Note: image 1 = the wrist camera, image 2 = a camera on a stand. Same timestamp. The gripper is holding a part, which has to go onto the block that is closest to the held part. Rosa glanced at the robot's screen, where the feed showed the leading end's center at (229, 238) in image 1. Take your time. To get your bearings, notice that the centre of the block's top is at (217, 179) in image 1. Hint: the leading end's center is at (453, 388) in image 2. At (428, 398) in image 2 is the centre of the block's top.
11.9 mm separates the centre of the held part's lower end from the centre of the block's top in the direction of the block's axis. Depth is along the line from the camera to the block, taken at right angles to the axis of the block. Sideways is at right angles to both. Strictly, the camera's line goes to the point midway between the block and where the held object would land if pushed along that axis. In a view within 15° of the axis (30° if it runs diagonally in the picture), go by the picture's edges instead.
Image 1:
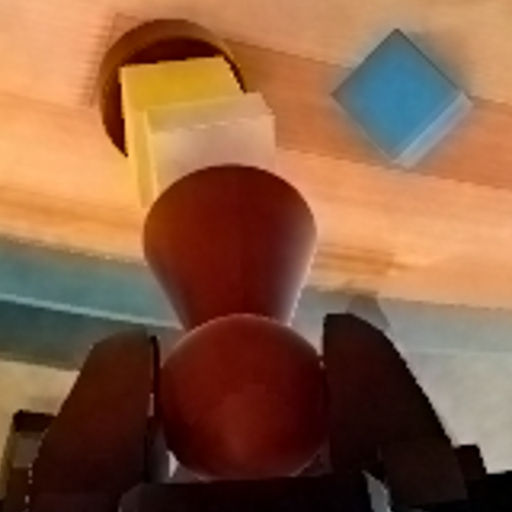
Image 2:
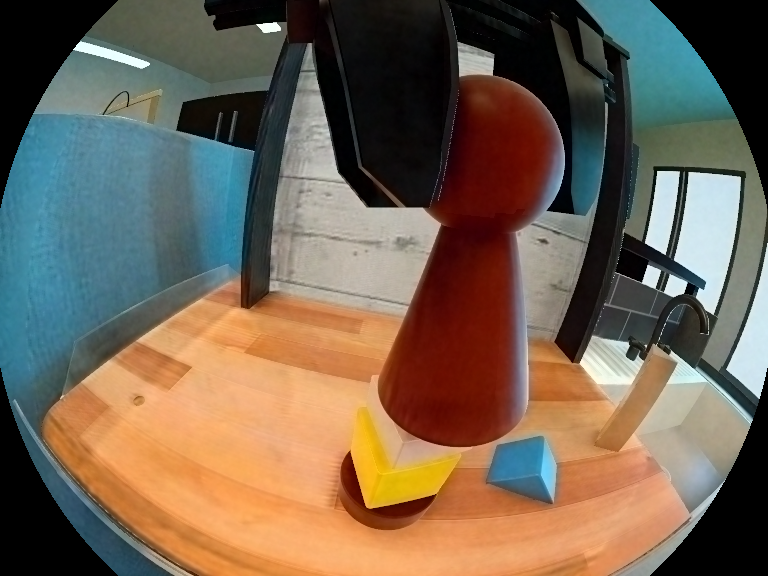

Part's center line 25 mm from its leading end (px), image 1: (234, 303)
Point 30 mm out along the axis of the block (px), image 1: (246, 248)
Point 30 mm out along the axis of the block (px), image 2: (456, 311)
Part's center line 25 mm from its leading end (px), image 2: (468, 300)
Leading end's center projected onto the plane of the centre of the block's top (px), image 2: (440, 419)
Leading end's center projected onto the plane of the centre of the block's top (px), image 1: (219, 211)
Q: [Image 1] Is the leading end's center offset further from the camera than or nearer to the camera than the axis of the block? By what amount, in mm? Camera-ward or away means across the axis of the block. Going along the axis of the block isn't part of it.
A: 9 mm further
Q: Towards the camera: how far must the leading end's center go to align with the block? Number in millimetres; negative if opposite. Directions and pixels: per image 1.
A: 9
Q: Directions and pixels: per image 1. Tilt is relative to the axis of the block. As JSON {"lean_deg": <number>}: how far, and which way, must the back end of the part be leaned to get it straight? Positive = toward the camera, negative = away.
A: {"lean_deg": -4}
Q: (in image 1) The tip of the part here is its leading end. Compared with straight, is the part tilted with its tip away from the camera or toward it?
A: It's tilted with its tip away from the camera.
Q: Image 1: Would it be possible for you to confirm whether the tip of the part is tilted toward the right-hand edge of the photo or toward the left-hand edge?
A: It is tilted toward the right-hand edge.
